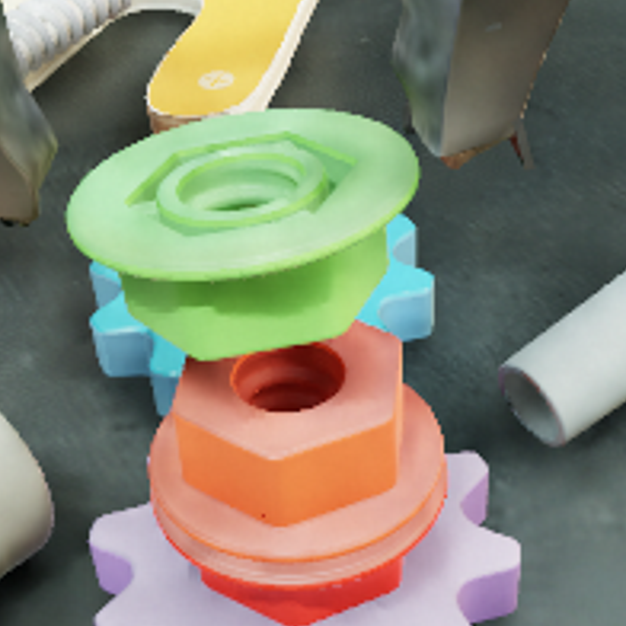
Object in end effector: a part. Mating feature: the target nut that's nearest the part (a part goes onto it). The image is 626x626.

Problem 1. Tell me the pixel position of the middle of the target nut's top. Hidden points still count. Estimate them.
[289, 372]

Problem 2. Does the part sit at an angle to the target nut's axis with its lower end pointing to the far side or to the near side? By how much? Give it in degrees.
7° to the near side

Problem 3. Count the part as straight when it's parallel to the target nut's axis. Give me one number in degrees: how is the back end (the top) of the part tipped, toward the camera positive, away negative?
-7°

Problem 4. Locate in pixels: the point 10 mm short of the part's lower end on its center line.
[244, 202]

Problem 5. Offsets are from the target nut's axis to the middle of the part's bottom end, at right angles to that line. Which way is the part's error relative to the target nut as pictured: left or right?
Left

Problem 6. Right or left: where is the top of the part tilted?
left

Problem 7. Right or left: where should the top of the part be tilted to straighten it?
right

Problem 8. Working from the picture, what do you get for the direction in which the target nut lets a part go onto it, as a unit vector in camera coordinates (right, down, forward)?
[0.07, 0.71, 0.70]

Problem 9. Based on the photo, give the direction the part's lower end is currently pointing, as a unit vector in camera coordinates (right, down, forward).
[0.14, 0.78, 0.61]

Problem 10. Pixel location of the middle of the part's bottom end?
[259, 291]

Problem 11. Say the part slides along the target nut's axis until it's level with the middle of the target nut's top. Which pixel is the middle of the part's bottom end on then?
[269, 385]

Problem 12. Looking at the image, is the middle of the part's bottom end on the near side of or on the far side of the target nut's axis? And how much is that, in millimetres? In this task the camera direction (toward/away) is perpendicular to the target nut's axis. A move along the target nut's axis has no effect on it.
1.9 mm to the near side

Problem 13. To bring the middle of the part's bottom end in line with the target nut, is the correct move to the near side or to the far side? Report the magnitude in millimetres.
1.9 mm to the far side
